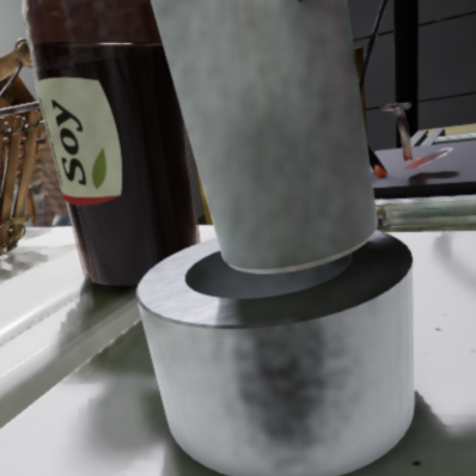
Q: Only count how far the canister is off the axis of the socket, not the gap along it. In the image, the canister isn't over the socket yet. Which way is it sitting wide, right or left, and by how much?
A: Right, 10 mm

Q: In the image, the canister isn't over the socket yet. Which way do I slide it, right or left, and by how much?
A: Left, 10 mm

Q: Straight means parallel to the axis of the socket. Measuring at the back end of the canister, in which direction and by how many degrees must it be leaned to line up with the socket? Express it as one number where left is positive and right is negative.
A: -6°

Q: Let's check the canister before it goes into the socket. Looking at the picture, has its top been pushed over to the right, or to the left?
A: Left

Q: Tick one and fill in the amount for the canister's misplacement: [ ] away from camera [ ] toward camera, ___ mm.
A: Away from camera, 2 mm
